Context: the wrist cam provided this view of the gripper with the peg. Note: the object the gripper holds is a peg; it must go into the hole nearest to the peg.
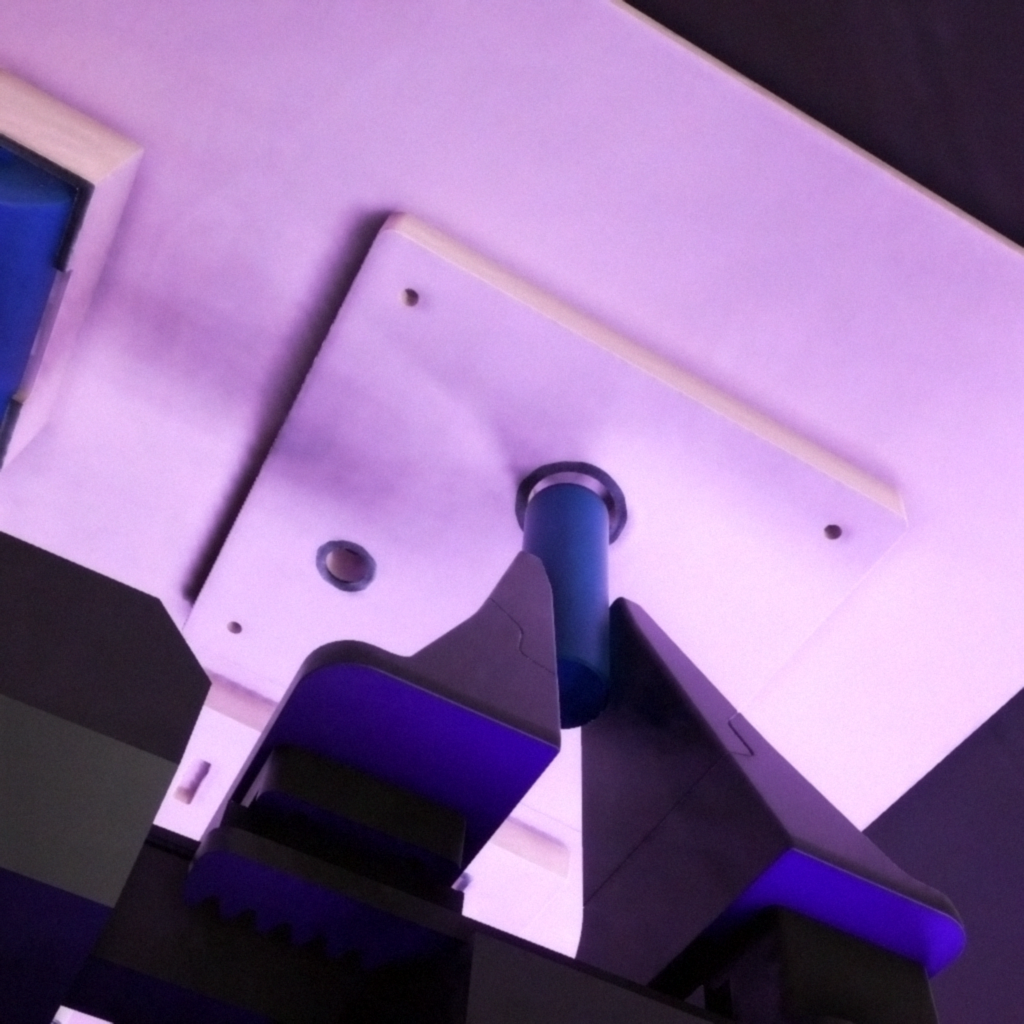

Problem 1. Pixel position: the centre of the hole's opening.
[571, 509]
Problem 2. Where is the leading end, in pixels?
[566, 516]
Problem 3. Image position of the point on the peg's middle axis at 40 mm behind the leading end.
[560, 654]
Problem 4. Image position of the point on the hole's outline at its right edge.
[615, 518]
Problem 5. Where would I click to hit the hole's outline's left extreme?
[527, 501]
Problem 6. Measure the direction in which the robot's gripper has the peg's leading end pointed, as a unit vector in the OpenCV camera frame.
[0.06, -0.56, 0.83]
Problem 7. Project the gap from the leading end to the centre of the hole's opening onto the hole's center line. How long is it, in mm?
3.1 mm
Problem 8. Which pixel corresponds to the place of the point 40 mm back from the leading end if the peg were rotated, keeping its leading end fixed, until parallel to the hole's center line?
[541, 650]
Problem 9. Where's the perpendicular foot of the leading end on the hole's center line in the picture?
[569, 518]
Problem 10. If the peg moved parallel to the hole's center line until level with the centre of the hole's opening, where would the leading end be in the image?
[568, 507]
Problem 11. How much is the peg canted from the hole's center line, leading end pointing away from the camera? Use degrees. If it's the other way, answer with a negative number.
0
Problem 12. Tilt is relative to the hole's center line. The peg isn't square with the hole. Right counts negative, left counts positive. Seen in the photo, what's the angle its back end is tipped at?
-5°
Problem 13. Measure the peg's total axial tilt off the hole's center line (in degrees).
5°
